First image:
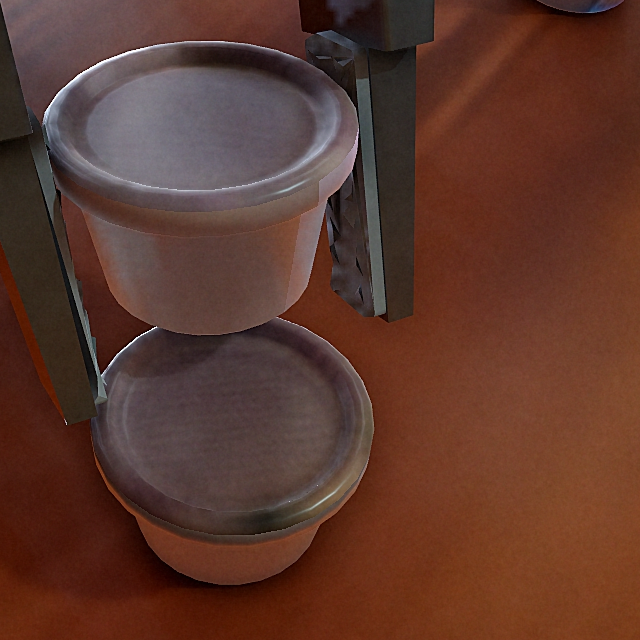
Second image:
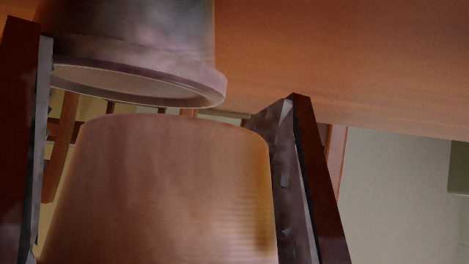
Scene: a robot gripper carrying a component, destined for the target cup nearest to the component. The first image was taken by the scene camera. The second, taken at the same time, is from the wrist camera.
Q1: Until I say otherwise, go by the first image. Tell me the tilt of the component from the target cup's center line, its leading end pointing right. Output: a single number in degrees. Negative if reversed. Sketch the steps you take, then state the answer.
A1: Leading end at [209, 272]
20 mm back along its center line: [202, 152]
If it were straight, that would be at [210, 162]
The difference has a component of 8.4 px left
At about 7.53 px/mm, that's 8.4 / 7.53 = 1.1 mm
Its tail end leans asin(1.1 / 20) = 3° that way, so its leading end points right
Answer: 3
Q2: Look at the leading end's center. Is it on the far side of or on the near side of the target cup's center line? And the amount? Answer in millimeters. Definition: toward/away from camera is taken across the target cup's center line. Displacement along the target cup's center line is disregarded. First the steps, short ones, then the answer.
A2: The first image: leading end at [209, 272], target cup at [233, 409]
The second image: leading end at [176, 133], target cup at [119, 89]
Let g be the gap along the axis, d the offset away from the first image's camera, and s the offset to the right in the first image
s ≈ -4.0 mm
In the first image it looks 20.2 mm out along the axis: 0.62 g + 0.78 d + 0.02 s = 20.2
In the second image it looks 5.6 mm out along the axis: 0.99 g - 0.11 d + 0.1 s = 5.6
Solving: g = 8.2 mm, d = 19.5 mm
Answer: Far side, 19.5 mm
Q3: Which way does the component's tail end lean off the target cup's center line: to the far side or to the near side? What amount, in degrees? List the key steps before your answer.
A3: If it were straight, the component would be seen about 46° from end-on
It's seen about 52° from end-on
Its tail end leans 52 - 46 = 6° to the far side, so its leading end points to the near side
Answer: Far side, 6°
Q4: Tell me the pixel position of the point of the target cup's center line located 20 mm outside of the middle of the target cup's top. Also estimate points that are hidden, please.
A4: [237, 313]
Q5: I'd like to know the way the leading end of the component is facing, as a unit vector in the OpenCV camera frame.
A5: [-0.01, 0.66, 0.75]
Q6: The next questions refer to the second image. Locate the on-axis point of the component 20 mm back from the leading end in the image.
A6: [163, 259]
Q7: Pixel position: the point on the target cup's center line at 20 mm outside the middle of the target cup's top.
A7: [103, 191]
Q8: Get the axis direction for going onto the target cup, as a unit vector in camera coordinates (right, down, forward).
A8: [0.14, -0.99, 0.09]
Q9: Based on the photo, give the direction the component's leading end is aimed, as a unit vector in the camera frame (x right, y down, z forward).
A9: [0.08, -0.98, 0.20]
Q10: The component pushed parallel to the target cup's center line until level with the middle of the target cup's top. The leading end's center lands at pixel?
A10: [183, 85]
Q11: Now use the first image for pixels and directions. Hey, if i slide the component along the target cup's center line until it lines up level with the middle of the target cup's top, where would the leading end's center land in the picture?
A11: [208, 310]
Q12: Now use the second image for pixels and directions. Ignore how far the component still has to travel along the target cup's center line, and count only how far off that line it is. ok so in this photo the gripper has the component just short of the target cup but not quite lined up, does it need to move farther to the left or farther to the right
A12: farther to the left
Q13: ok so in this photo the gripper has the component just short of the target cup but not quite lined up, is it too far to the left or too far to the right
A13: too far to the right
